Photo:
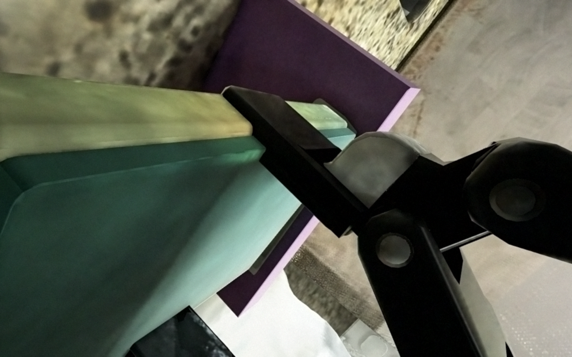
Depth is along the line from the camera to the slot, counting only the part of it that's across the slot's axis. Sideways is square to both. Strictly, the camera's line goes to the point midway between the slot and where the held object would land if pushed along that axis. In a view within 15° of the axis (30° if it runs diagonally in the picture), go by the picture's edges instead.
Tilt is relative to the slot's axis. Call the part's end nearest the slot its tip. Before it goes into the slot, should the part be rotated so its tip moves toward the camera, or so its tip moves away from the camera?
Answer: It should be rotated so its tip moves toward the camera.

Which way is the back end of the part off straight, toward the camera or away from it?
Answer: Toward the camera, by 7°.

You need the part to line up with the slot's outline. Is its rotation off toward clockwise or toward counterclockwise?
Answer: It's off toward clockwise.

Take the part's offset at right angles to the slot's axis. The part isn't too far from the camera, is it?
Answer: No, it isn't.

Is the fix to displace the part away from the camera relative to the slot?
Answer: Yes
